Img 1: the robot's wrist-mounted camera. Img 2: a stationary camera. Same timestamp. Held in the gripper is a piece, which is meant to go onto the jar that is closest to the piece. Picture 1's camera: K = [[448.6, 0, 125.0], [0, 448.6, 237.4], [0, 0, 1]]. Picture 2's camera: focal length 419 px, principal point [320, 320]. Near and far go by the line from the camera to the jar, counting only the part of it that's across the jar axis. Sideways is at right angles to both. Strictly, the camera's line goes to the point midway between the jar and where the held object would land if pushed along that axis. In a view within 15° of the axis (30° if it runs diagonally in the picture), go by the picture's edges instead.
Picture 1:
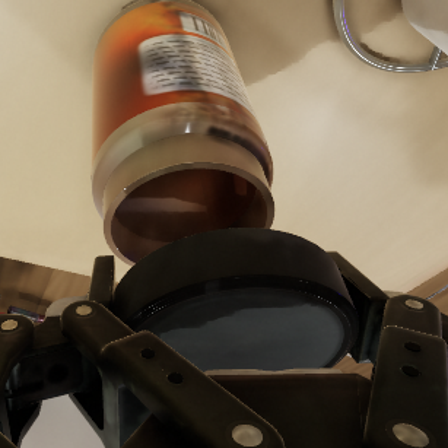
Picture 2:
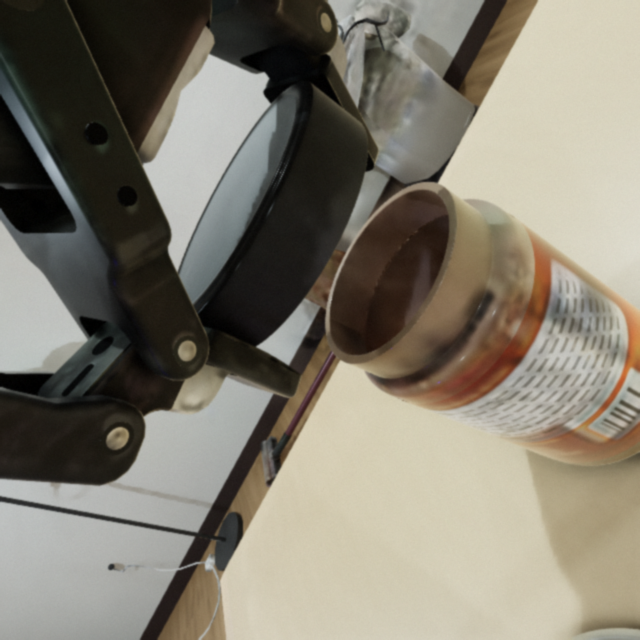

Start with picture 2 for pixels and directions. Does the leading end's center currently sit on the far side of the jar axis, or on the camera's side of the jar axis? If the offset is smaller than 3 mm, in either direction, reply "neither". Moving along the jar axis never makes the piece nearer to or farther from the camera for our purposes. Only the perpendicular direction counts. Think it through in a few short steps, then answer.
Picture 2: leading end at [282, 235], jar at [379, 271]
Picture 1: leading end at [222, 305], jar at [188, 227]
Let g be the gap along the axis, d the offset away from picture 2's camera, and s the offset downward in picture 2
s ≈ 4.6 mm
In picture 2 it looks 30.0 mm out along the axis: 0.88 g + 0.48 d - 0.01 s = 30.0
In picture 1 it looks 6.7 mm across the axis (right is positive): -0.6 d + 0.8 s = 6.7
Solving: g = 36.9 mm, d = -5.0 mm
=> Camera's side

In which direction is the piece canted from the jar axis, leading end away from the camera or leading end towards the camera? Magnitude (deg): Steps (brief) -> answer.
If it were straight, the piece would be seen about 75° from end-on
It's seen about 72° from end-on
Its rear end leans 75 - 72 = 3° towards the camera, so its leading end points away from the camera
=> Away, 3°
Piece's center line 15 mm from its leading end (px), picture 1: [231, 346]
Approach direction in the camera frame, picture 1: [-0.04, -0.77, 0.64]
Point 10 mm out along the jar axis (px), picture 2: [356, 258]
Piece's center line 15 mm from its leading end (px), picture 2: [236, 209]
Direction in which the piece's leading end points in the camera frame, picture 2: [0.79, 0.40, 0.47]
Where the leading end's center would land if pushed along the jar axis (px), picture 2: [379, 287]
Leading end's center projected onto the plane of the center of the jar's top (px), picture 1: [205, 222]

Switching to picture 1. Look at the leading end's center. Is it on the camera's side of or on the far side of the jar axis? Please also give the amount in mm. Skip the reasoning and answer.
Camera's side, 1.0 mm

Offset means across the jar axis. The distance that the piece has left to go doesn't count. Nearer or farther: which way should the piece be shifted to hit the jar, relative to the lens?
Farther
